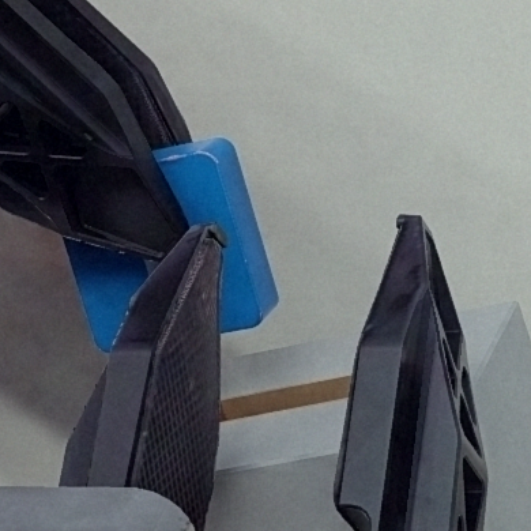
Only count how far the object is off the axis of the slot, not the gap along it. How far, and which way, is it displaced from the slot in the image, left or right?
13.5 mm left
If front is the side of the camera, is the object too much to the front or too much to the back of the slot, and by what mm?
Too much to the back, 10.4 mm.
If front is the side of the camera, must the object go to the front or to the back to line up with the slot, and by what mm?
To the front, 10.4 mm.
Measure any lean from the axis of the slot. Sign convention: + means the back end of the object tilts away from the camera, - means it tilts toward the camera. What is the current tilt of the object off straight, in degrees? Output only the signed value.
+3.2
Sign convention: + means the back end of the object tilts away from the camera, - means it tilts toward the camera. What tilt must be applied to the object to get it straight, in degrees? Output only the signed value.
-3.2
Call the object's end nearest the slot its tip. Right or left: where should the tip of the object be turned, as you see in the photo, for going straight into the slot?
right
